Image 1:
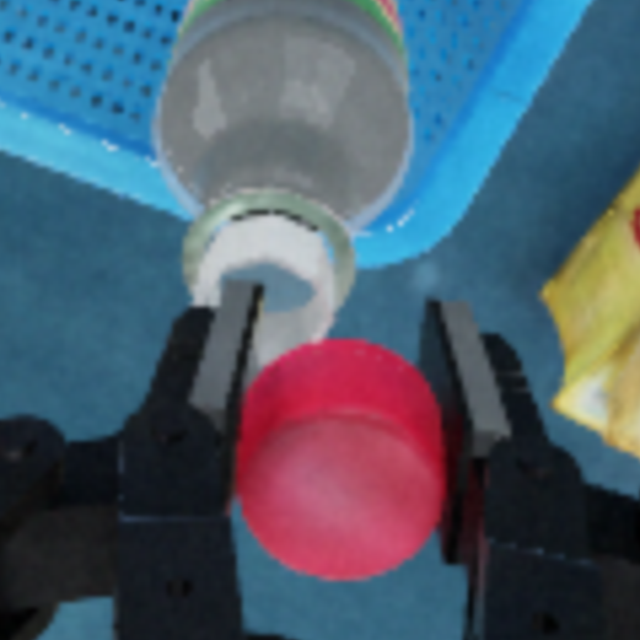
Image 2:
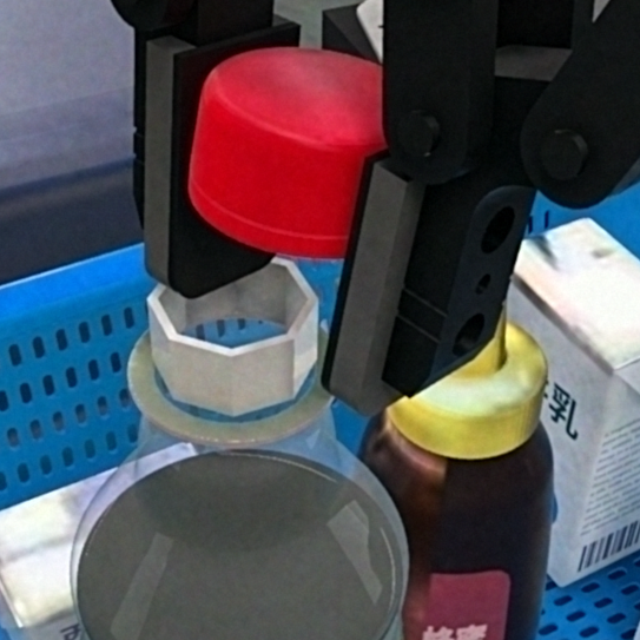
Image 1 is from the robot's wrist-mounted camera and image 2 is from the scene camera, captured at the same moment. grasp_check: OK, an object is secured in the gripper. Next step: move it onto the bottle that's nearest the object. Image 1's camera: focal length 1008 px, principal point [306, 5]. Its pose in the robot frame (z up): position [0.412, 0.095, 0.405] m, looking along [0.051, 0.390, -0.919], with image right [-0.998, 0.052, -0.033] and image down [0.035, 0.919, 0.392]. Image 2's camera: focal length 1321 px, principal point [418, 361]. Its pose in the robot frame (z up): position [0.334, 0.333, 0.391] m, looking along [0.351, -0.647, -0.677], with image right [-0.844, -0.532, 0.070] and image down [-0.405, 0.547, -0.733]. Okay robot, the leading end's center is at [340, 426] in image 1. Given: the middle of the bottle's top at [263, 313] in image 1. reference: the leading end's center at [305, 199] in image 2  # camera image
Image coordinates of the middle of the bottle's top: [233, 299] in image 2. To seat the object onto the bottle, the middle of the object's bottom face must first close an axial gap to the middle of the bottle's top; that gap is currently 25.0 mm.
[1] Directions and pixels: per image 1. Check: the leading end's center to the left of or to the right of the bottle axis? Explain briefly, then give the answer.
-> Leading end at [340, 426], bottle at [263, 313]
Gap along the axis ≈ 25.0 mm
Pushed straight on, it lands at [340, 316]
Its miss has a component of 77.1 px right
Scale that way ≈ 5.65 px/mm
Offset = 77.1 / 5.65 = 13.6 mm
Answer: Right
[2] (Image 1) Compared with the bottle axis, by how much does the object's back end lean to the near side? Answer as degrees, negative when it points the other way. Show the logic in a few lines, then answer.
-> If it were straight, the object would be seen about 46° from end-on
It's seen about 36° from end-on
Its back end leans 46 - 36 = 10° to the near side, so its leading end points to the far side
Answer: 10
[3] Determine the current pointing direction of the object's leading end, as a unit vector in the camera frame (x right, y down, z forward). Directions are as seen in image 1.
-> [0.03, -0.24, 0.97]
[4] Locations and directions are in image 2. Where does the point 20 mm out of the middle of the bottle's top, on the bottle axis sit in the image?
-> [229, 189]
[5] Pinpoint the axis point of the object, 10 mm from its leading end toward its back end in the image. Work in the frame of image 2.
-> [314, 131]
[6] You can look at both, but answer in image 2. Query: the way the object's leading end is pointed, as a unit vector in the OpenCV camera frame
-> [-0.17, 0.81, 0.57]
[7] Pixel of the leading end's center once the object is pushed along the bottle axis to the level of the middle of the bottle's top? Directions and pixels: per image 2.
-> [303, 339]
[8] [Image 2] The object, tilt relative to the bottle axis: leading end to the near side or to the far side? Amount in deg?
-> Near side, 7 degrees
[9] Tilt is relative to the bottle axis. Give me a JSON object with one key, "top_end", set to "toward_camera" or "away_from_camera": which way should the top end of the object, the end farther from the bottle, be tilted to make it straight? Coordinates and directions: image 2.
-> {"top_end": "toward_camera"}
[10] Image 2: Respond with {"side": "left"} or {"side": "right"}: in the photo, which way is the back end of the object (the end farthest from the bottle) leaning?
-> {"side": "right"}
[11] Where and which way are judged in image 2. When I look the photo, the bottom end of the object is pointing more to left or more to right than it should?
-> left
